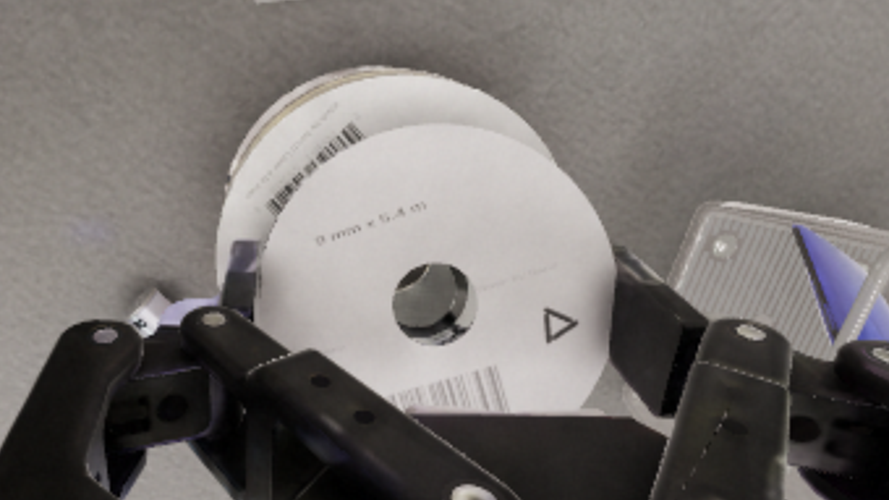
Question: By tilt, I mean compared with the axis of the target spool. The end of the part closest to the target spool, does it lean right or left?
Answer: It leans right.

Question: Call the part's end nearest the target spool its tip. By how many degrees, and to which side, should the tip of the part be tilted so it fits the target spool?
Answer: 4° to the left

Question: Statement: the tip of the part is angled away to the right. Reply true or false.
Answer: true

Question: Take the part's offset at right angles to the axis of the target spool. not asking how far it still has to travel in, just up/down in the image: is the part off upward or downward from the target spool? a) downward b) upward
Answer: a

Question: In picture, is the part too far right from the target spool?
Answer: Yes

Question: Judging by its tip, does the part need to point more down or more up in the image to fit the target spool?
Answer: up

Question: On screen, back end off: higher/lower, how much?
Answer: Higher, 10°
